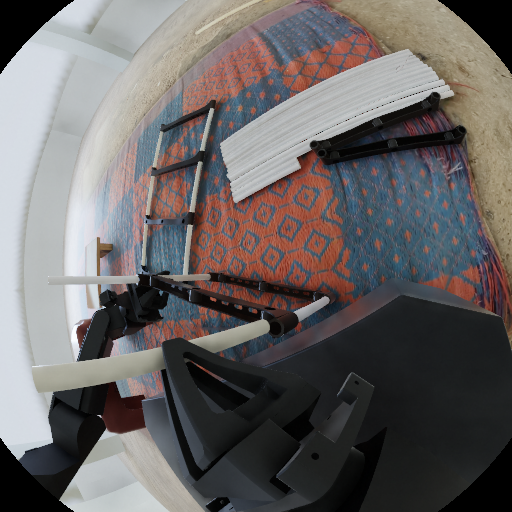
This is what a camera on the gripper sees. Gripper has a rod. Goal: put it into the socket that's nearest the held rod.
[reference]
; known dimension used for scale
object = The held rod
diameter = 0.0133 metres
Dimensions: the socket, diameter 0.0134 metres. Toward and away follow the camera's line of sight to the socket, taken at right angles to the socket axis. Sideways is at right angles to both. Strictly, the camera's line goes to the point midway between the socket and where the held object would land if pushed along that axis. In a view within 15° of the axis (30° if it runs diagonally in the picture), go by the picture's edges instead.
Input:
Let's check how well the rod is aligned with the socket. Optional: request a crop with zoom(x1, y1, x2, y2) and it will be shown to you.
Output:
zoom(220, 290, 320, 390)
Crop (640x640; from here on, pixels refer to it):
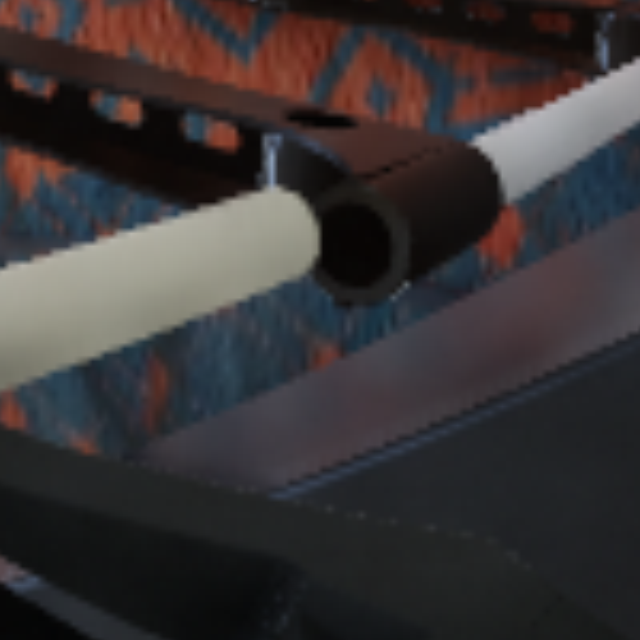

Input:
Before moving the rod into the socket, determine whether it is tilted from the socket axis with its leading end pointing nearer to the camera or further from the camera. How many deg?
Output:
Nearer, 4°

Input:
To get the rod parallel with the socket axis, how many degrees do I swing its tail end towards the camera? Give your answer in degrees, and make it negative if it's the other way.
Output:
4

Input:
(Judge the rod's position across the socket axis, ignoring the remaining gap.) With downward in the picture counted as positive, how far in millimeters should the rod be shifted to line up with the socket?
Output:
+6.1 mm

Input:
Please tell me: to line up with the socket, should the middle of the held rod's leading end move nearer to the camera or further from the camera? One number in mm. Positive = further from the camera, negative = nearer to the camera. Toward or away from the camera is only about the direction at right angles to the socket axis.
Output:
-1.2

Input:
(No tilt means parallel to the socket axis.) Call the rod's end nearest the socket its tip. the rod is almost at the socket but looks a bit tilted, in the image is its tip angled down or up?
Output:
its tip is angled down.

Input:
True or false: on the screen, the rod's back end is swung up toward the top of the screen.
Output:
True
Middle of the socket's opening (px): [353, 245]
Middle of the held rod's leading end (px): [280, 233]
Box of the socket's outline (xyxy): [314, 200, 392, 287]
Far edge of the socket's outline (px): [318, 260]
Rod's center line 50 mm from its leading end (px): [17, 324]
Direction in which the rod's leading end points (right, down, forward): [0.63, 0.03, 0.78]
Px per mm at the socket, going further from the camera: 5.7
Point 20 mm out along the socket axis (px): [281, 279]
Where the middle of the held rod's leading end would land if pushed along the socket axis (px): [329, 211]
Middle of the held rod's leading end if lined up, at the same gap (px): [304, 268]
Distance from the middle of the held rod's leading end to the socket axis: 6.2 mm
